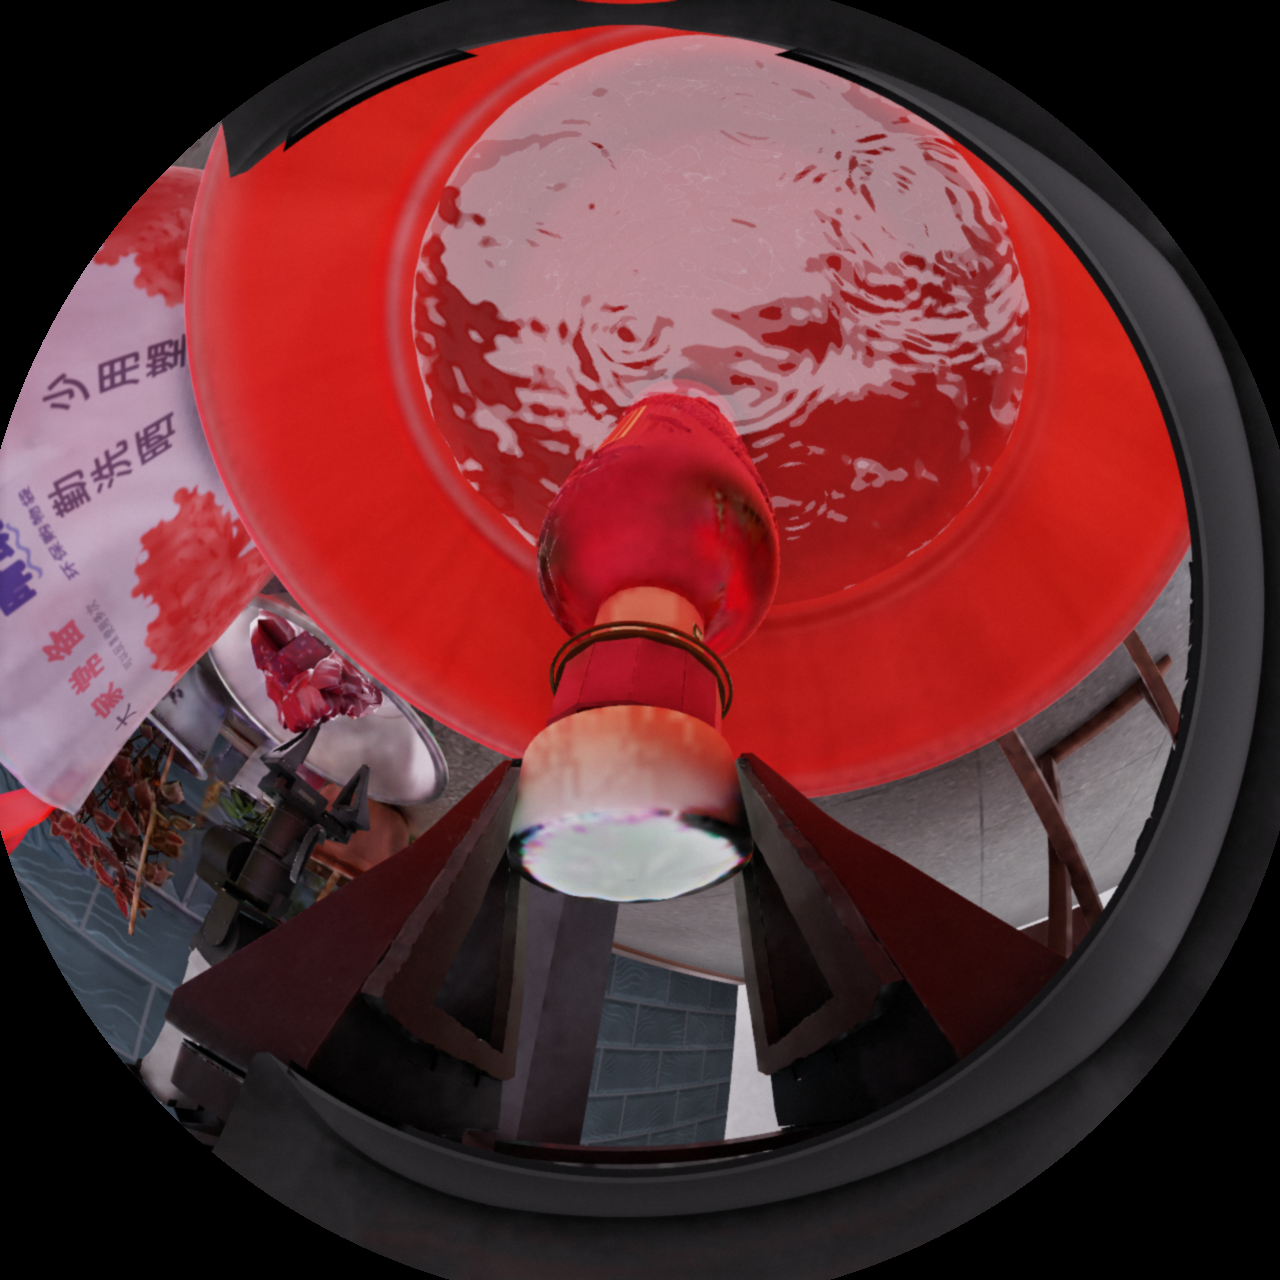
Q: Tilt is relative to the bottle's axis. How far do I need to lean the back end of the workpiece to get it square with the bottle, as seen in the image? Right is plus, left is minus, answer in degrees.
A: -8°
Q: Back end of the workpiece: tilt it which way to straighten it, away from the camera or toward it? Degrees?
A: Away from the camera, 4°
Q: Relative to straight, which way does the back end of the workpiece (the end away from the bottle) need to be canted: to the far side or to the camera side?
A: Far side
